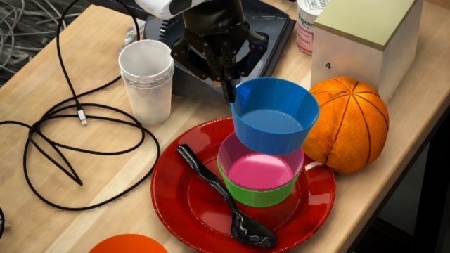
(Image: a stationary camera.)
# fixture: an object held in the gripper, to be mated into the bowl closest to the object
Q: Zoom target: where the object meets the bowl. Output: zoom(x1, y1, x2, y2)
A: zoom(180, 70, 360, 250)
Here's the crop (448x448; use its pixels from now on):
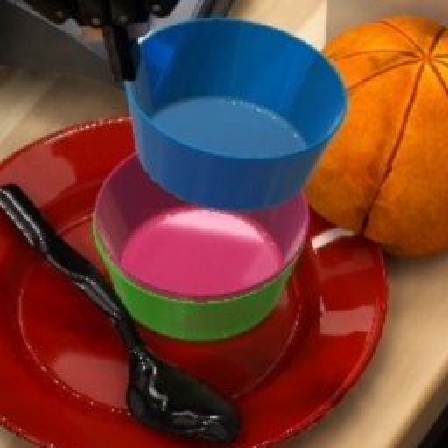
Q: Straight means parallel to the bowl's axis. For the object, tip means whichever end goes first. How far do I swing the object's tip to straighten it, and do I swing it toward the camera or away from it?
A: 8°, away from the camera
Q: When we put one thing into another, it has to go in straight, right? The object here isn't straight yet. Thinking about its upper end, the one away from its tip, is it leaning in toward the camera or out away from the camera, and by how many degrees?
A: Out away from the camera, 8 degrees.
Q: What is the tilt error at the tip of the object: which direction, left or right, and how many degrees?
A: Left, 7°
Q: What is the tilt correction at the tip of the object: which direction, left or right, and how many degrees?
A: Right, 7°
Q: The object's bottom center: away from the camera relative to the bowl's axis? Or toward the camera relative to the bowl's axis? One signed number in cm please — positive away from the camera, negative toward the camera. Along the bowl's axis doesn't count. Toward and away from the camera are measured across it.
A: -0.17
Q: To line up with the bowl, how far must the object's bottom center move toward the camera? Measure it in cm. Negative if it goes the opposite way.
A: -0.17
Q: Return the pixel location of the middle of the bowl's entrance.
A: [202, 214]
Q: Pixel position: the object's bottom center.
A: [223, 155]
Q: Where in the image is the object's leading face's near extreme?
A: [225, 213]
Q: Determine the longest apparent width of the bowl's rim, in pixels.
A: 208 px
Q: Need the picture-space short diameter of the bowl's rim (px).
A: 155 px
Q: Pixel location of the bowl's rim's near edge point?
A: [201, 294]
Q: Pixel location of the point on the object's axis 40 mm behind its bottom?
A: [234, 98]
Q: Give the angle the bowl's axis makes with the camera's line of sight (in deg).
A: 41°
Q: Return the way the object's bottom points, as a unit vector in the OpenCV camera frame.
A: [-0.11, 0.77, 0.63]
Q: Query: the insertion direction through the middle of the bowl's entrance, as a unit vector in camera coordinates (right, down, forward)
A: [0.02, 0.68, 0.73]
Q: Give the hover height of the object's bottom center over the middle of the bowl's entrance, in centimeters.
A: 5.06 cm
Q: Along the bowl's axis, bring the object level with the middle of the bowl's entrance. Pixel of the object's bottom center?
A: [222, 216]
